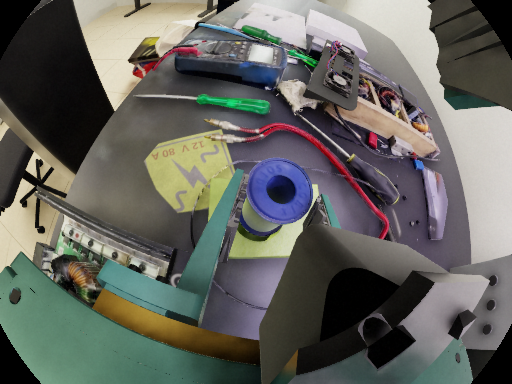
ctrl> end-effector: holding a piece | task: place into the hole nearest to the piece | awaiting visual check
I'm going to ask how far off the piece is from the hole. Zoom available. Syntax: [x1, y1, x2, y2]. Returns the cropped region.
[220, 150, 320, 250]
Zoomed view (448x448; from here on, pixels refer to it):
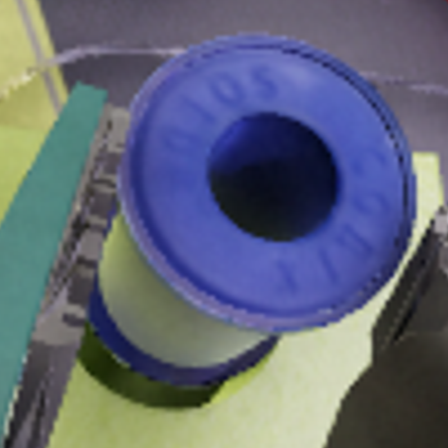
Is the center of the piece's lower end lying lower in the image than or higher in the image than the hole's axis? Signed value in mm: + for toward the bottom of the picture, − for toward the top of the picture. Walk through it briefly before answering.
Lower end at (187, 278), hole at (173, 291)
Gap along the axis ≈ 1.3 mm
Pushed straight in, it lands at (186, 280)
Its miss has a component of 12.3 px toward the top of the picture
Scale that way ≈ 5.36 px/mm
Offset = 12.3 / 5.36 = 2.3 mm
Answer: -2.3
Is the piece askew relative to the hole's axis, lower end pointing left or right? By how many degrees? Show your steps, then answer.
Lower end at (187, 278)
50 mm back along its center line: (269, 185)
If it were straight, that would be at (274, 176)
The difference has a component of 5.7 px left
At about 7.46 px/mm, that's 5.7 / 7.46 = 0.8 mm
Its top leans asin(0.8 / 50) = 1° that way, so its lower end points right
Answer: Right, 1 degree
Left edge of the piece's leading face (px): (77, 272)
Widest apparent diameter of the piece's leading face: 217 px
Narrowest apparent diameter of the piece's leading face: 207 px
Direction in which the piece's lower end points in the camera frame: [-0.18, 0.33, 0.93]
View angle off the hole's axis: 19 degrees
